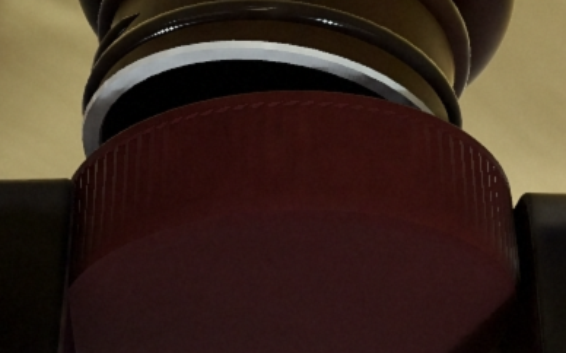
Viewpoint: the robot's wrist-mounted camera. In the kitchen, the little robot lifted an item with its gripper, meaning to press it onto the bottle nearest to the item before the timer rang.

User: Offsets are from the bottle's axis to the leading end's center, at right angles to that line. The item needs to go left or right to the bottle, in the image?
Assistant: Left
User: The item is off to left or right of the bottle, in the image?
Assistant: Right
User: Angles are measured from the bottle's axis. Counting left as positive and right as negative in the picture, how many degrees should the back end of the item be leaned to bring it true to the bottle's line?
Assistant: 7°
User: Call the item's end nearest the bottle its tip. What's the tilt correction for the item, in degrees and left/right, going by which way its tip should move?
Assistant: 7° right
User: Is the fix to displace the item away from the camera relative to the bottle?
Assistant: No
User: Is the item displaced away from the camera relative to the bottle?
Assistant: Yes
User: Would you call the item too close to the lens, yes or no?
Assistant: No
